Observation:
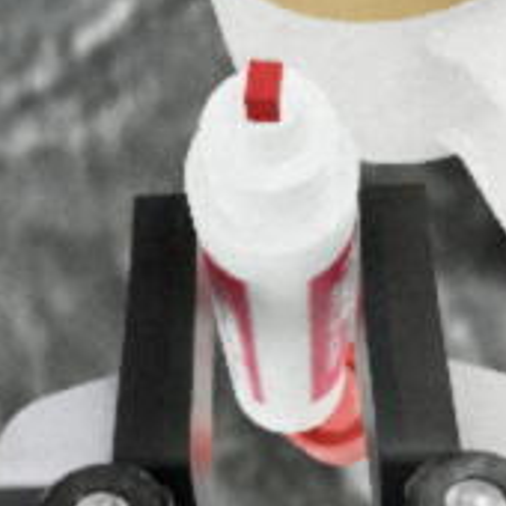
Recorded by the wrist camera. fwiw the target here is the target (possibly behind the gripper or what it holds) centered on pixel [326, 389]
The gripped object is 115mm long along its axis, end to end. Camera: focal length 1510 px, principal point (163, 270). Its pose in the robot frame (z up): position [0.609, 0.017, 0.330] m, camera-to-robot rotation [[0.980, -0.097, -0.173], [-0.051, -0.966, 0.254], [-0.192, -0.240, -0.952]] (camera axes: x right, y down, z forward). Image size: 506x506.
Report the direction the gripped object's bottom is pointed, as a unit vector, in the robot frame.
[-0.10, -0.04, -0.99]

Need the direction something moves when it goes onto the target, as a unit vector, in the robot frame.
[0.00, 0.00, -1.00]

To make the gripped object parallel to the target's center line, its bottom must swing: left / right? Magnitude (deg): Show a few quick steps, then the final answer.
Bottom at (288, 380)
50 mm back along its center line: (281, 291)
If it were straight, that would be at (243, 310)
The difference has a component of 38.1 px right
At about 8.03 px/mm, that's 38.1 / 8.03 = 4.7 mm
Its top leans asin(4.7 / 50) = 5° that way, so its bottom points left
Answer: right, 5 deg

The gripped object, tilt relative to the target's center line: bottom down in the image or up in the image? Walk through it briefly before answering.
Bottom at (288, 380)
50 mm back along its center line: (281, 291)
If it were straight, that would be at (243, 310)
The difference has a component of 18.3 px up in the image
At about 7.87 px/mm, that's 18.3 / 7.87 = 2.3 mm
Its top leans asin(2.3 / 50) = 3° that way, so its bottom points down in the image
Answer: down

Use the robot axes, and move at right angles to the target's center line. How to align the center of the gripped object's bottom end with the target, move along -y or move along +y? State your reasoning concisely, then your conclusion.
Move right ≈ 5.7 mm, along [1.00, -0.05, 0.00]
Move down in the image ≈ 1.5 mm, along [-0.05, -1.00, 0.00]
y: 5.7 × -0.05 + 1.5 × -1.0 = -1.8 mm
Answer: -y

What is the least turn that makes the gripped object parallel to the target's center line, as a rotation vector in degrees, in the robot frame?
[2, -6, 0]

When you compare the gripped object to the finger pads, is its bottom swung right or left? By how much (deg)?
0 deg

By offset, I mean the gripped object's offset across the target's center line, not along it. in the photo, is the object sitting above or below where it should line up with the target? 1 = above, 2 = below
1

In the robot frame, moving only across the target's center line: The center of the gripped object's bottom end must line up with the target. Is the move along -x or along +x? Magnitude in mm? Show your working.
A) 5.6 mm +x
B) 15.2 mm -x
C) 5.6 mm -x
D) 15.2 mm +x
Move right ≈ 5.7 mm, along [1.00, -0.05, 0.00]
Move down in the image ≈ 1.5 mm, along [-0.05, -1.00, 0.00]
x: 5.7 × 1.0 + 1.5 × -0.05 = 5.6 mm
Answer: A

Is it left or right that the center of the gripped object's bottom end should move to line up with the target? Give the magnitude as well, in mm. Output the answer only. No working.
right, 5.7 mm

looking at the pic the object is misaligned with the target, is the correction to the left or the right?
to the right

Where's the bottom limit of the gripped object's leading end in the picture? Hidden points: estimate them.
(289, 433)

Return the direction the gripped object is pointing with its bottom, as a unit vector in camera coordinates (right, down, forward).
[0.10, 0.29, 0.95]

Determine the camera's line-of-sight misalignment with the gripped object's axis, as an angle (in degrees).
13 deg

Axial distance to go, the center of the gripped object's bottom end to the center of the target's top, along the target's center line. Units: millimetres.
Hard to tell when looking along the axis: roughly 0 to 4 mm. A look from the side would settle it.

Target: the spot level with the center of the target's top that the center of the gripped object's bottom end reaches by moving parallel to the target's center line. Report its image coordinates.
(289, 381)

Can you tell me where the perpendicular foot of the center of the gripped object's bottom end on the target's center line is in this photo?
(326, 388)
